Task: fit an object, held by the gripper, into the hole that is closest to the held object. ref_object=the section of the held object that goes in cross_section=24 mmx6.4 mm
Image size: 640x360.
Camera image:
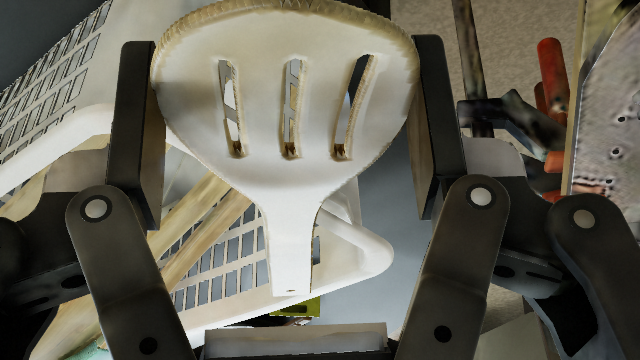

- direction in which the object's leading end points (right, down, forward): [-0.05, 0.32, 0.95]
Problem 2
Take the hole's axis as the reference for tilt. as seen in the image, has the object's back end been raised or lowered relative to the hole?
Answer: it's been raised.
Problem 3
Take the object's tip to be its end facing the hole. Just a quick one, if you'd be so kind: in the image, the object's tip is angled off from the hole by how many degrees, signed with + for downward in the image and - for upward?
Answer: +8°
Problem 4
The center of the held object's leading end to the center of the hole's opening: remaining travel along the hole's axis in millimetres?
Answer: Hard to tell when looking along the axis: about 176 to 241 mm. A look from the side would help.
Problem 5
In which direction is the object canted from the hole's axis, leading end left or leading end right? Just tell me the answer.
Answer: left
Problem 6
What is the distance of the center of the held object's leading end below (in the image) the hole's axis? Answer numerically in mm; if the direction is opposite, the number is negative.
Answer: -10.4
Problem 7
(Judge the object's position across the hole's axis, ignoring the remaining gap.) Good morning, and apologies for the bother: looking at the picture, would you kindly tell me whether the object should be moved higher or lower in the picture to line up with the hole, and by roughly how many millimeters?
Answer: Lower, by 10.4 mm
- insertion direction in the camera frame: [-0.02, 0.18, 0.98]
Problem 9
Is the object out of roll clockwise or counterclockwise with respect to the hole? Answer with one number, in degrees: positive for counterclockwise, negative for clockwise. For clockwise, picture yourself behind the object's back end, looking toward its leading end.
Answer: 5
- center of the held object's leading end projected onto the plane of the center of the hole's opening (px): (296, 296)
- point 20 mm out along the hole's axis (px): (292, 308)
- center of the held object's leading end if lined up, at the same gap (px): (285, 308)
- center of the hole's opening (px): (293, 308)
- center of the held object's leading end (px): (290, 290)
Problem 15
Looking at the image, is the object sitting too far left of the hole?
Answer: No
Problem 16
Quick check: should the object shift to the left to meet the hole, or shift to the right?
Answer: It should shift to the left.
